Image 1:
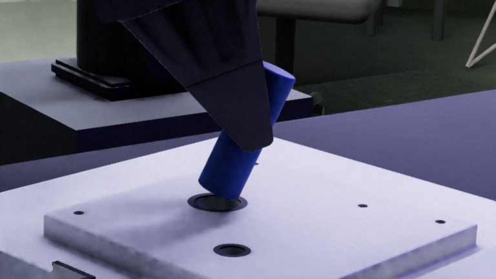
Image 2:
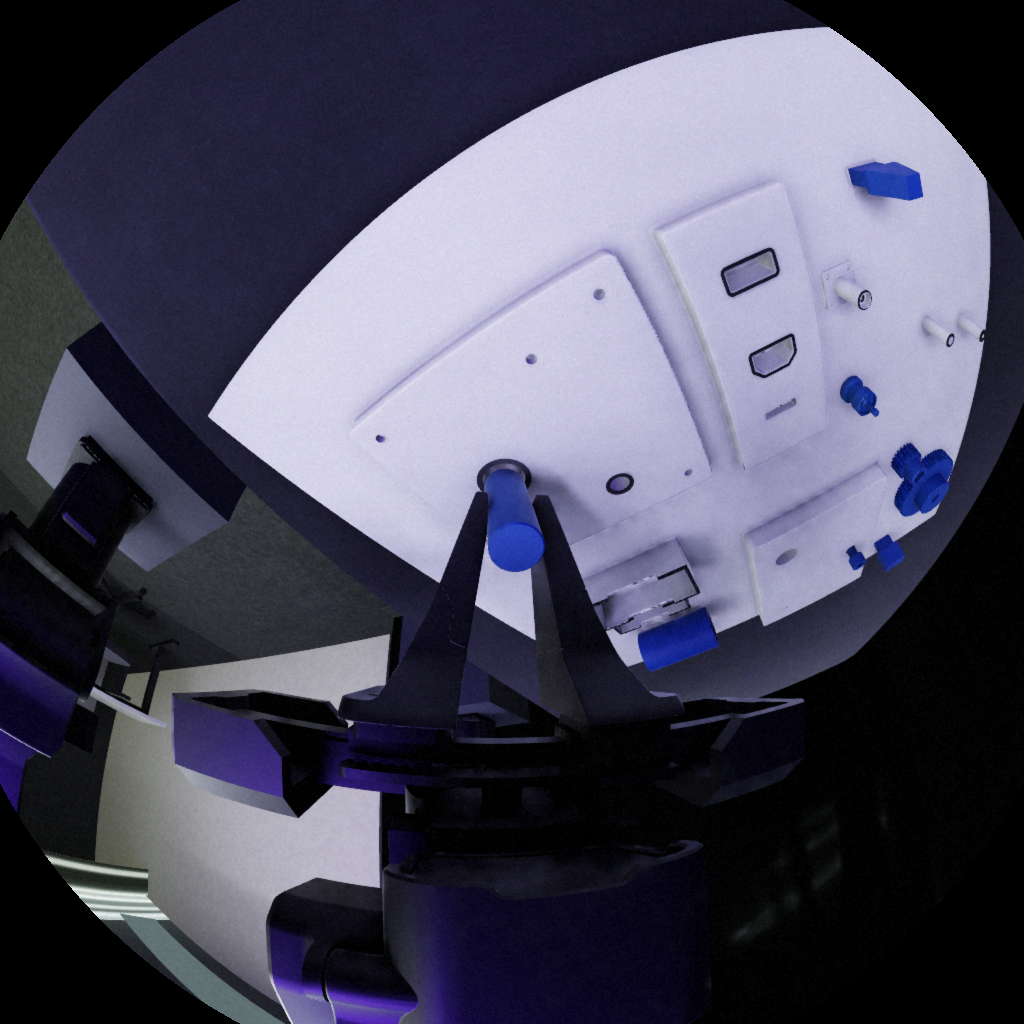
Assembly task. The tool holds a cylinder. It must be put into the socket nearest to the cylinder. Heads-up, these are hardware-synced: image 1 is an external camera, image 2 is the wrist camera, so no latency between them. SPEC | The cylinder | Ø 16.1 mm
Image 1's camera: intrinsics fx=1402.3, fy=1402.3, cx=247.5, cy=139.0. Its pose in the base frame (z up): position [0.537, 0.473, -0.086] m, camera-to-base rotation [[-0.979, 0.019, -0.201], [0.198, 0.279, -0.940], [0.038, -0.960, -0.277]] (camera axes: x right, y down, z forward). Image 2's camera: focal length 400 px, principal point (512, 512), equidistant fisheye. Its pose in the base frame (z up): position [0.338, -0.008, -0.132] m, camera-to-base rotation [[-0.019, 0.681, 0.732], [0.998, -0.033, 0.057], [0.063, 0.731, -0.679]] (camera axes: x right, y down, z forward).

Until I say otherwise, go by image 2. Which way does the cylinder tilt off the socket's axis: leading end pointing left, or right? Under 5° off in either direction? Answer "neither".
neither
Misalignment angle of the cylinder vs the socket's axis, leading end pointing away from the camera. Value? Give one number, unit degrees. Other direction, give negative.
23
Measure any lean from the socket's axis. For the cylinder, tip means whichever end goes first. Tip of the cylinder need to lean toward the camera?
Yes
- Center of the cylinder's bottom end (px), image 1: (217, 190)
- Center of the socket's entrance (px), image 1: (217, 202)
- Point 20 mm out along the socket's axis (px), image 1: (219, 149)
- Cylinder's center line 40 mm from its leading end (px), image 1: (264, 92)
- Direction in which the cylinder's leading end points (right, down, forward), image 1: [-0.43, 0.88, 0.20]
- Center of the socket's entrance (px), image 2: (504, 479)
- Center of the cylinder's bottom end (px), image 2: (504, 487)
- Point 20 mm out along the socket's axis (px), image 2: (506, 516)
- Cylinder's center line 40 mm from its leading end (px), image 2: (513, 533)
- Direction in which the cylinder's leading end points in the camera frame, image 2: [-0.09, -0.40, 0.91]
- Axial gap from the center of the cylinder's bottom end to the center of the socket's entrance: 4.5 mm
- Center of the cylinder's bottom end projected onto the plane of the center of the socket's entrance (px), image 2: (504, 480)
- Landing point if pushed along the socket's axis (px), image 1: (217, 202)
